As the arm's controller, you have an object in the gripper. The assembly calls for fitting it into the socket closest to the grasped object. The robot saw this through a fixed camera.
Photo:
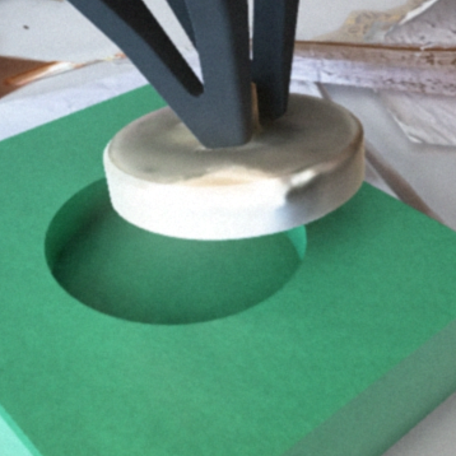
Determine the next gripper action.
Tilt the object's upper end 6° right and 10° towards the camera, pivoting on its leading end. Move the object 0.0167 m left and 0.0098 m towards the camera. Then push it straight in.
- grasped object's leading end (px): (236, 180)
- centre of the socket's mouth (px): (175, 232)
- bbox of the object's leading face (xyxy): [111, 133, 365, 243]
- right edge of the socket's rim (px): (305, 230)
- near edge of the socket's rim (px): (172, 325)
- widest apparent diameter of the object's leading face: 255 px
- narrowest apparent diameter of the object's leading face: 107 px
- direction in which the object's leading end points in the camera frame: [0.11, 0.88, 0.47]
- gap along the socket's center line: 0.0101 m
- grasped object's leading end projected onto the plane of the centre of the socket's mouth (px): (236, 210)
